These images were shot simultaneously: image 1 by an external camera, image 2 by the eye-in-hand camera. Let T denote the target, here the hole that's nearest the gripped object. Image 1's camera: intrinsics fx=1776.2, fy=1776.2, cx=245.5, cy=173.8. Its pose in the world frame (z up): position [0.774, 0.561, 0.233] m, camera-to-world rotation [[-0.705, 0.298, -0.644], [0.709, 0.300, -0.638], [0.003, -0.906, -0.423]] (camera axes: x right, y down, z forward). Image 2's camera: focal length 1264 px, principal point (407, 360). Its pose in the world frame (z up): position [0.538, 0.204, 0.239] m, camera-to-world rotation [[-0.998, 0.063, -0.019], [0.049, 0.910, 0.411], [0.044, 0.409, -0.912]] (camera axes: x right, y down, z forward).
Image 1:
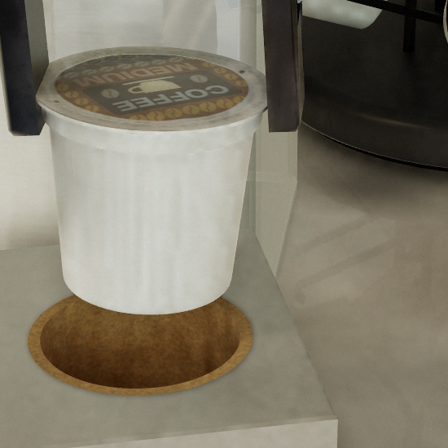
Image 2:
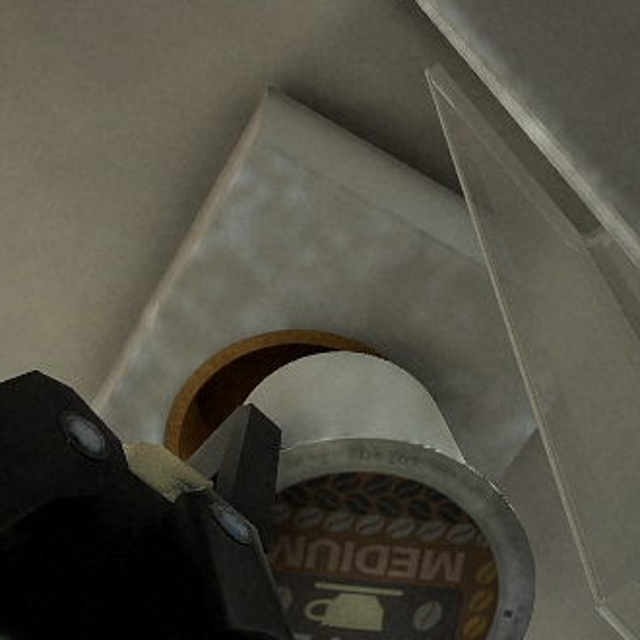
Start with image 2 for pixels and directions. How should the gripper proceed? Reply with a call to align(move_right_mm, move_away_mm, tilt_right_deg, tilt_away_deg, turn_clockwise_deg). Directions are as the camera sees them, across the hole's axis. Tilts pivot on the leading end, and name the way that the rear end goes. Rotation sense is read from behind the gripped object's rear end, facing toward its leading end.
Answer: align(-6.7, 6.5, -3, 0, 0)
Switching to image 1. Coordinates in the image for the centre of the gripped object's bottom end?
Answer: (147, 278)
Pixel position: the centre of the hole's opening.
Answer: (140, 335)
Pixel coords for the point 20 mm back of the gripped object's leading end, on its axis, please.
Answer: (149, 194)
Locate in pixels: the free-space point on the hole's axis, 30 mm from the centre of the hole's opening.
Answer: (137, 210)
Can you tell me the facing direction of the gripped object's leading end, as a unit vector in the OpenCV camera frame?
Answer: [-0.05, 0.92, 0.39]
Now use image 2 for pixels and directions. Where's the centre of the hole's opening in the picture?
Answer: (300, 454)
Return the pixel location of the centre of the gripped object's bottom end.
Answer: (338, 447)
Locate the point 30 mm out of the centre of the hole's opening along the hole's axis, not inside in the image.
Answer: (293, 545)
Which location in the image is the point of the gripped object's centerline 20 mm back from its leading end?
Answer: (345, 507)
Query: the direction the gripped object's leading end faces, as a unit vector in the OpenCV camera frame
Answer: [-0.10, -0.41, 0.91]
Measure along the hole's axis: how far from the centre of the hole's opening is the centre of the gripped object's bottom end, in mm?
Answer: 9 mm
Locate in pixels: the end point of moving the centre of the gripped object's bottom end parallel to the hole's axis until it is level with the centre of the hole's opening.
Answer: (339, 423)
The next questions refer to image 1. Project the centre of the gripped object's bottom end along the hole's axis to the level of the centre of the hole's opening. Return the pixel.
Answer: (148, 314)
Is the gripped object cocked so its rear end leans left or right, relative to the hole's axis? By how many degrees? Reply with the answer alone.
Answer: Right, 3°
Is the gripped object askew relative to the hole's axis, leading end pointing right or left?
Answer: Left
